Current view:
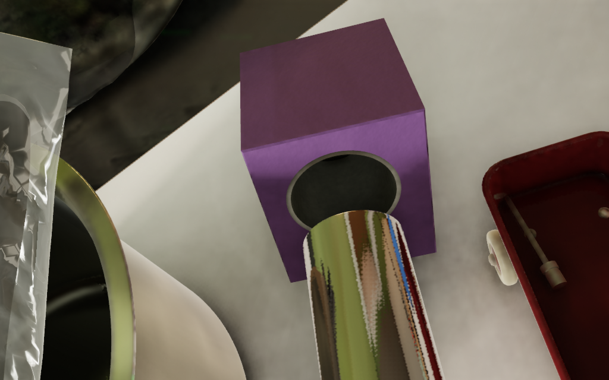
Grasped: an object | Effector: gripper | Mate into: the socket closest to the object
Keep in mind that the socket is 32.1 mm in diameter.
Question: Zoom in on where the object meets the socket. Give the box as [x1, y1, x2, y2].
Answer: [170, 50, 500, 380]
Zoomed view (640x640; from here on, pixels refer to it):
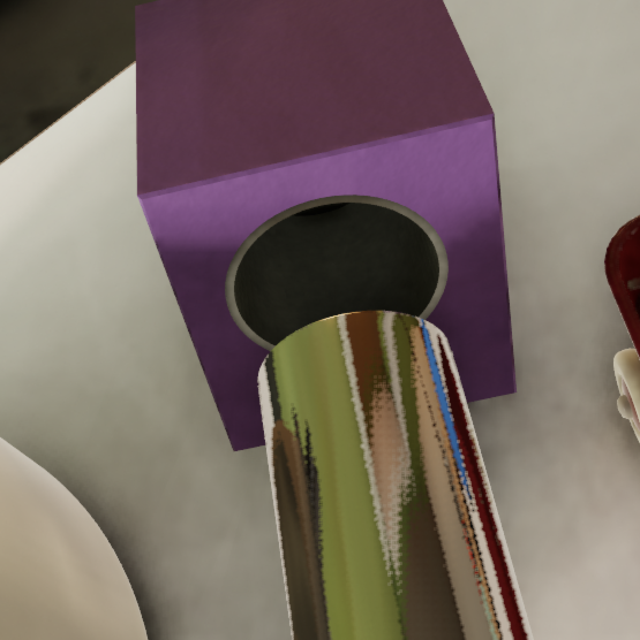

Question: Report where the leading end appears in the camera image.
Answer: [354, 370]

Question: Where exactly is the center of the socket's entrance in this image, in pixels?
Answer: [337, 284]

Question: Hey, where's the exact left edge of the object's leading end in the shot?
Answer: [258, 389]

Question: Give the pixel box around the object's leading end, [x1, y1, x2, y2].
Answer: [257, 309, 450, 423]

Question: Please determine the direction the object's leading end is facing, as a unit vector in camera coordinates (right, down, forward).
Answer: [-0.11, -0.76, 0.64]

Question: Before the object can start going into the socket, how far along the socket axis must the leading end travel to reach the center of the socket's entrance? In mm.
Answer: 17.9 mm

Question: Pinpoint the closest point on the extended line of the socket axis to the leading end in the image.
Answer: [354, 367]

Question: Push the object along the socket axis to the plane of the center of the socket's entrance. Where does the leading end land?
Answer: [336, 286]

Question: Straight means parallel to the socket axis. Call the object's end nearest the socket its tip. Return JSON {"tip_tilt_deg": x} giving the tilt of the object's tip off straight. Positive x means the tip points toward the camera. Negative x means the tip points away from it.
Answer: {"tip_tilt_deg": 8}

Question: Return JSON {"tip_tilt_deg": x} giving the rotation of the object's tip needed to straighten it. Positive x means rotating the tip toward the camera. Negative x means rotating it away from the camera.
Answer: {"tip_tilt_deg": -8}

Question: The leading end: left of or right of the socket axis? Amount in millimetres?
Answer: left, 0.1 mm

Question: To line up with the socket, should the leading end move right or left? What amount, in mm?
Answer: right, 0.1 mm

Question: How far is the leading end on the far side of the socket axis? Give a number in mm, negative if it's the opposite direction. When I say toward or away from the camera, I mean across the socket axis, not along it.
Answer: 0.4

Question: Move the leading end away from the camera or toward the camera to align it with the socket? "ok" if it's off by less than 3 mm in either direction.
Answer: ok

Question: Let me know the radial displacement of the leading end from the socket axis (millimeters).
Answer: 0.4 mm
